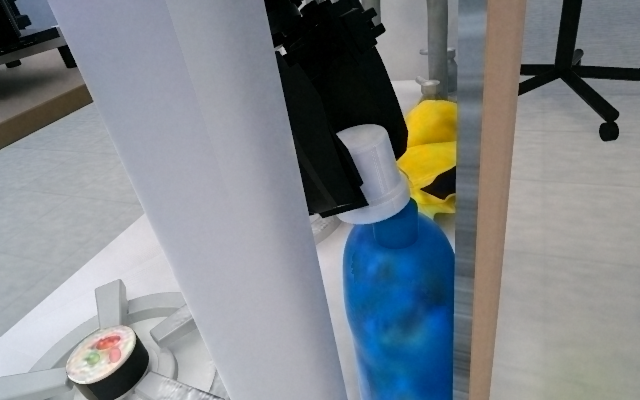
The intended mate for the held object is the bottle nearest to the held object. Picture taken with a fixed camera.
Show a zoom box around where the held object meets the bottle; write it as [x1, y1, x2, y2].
[300, 90, 470, 260]
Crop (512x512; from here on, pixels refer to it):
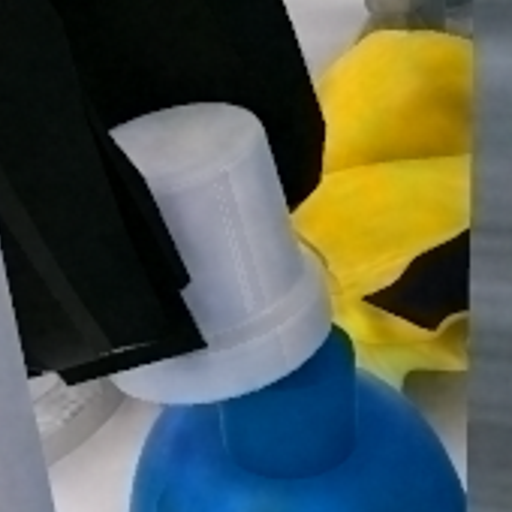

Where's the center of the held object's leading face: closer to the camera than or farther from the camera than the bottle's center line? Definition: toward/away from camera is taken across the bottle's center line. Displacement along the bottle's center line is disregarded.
Closer

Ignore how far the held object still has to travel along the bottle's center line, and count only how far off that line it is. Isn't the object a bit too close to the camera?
Yes

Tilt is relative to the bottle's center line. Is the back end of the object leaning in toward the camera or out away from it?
away

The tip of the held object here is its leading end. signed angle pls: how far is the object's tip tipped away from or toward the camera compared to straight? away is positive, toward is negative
-3°

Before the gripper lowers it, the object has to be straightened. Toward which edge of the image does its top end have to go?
Right
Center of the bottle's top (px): (282, 349)
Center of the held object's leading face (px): (217, 336)
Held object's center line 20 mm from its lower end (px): (171, 174)
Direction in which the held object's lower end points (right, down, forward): [0.29, 0.83, 0.48]
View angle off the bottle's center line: 55°
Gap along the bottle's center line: 3 mm
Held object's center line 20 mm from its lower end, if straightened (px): (198, 174)
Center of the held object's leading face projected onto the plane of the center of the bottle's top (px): (220, 361)
